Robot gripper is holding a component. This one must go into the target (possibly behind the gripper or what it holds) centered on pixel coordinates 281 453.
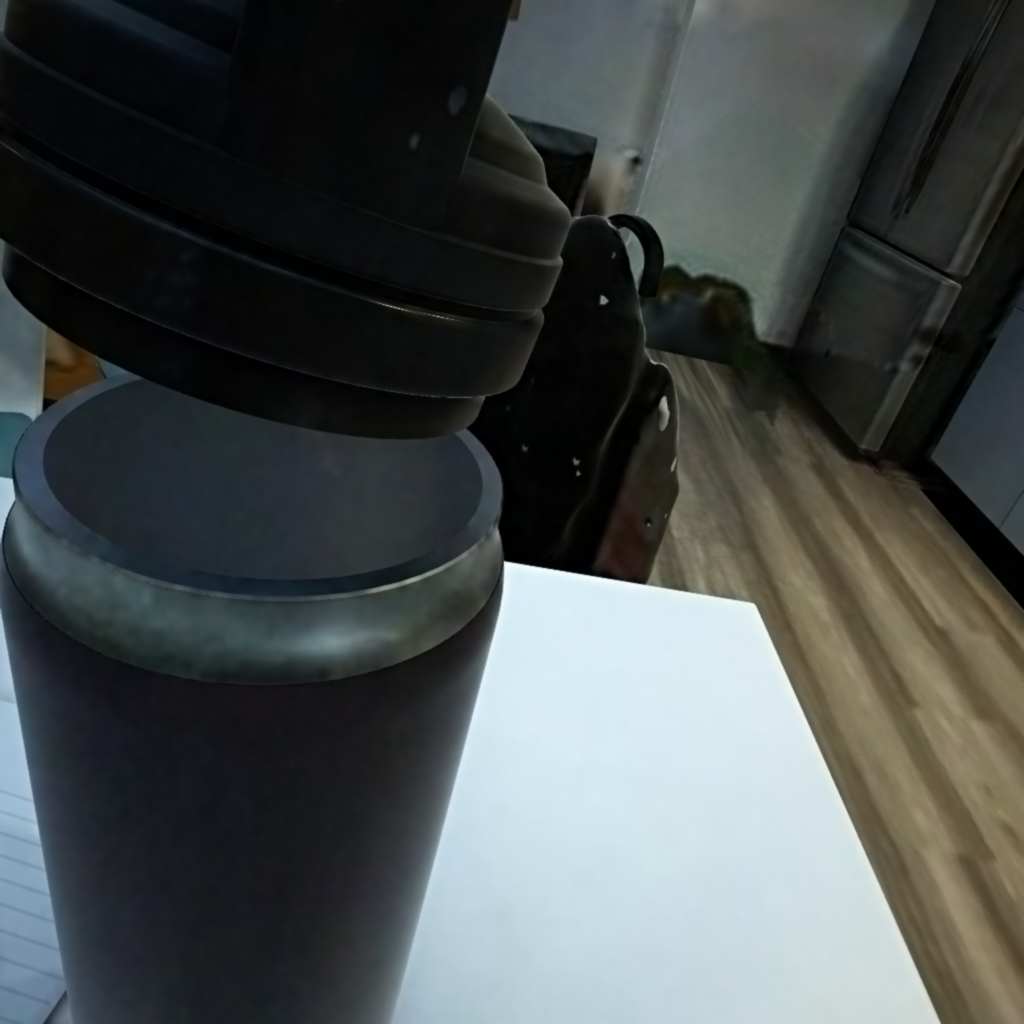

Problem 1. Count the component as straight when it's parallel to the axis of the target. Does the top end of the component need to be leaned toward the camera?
Yes
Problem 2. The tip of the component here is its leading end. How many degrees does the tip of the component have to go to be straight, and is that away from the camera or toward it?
4°, away from the camera
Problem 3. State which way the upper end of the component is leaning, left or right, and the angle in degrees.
Right, 11 degrees
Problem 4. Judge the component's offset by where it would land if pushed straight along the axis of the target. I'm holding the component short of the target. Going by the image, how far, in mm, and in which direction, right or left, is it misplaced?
2.9 mm, left
